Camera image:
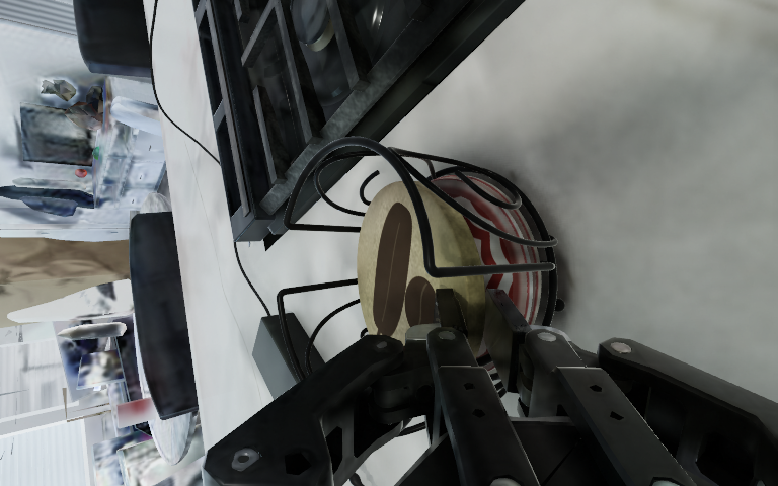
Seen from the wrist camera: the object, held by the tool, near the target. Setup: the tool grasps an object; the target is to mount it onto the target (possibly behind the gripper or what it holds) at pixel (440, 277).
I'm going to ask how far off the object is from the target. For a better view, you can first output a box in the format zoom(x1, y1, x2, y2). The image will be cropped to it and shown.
zoom(300, 126, 660, 486)
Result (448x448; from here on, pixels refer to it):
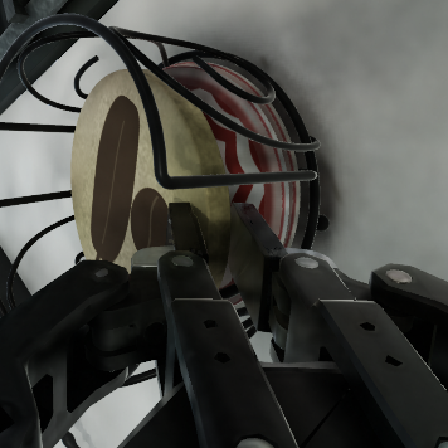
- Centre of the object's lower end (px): [145, 196]
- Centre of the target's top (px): [174, 189]
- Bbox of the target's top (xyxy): [98, 64, 284, 313]
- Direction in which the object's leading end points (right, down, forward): [0.87, -0.07, 0.48]
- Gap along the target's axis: 17 mm
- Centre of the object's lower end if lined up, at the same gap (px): [145, 192]
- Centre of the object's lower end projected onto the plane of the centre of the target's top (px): [174, 192]

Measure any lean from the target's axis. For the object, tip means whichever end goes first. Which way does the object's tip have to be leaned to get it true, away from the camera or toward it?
Away

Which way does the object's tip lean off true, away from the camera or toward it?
Toward

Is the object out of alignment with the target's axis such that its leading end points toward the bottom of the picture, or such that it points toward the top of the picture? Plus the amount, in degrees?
Up, 1 deg
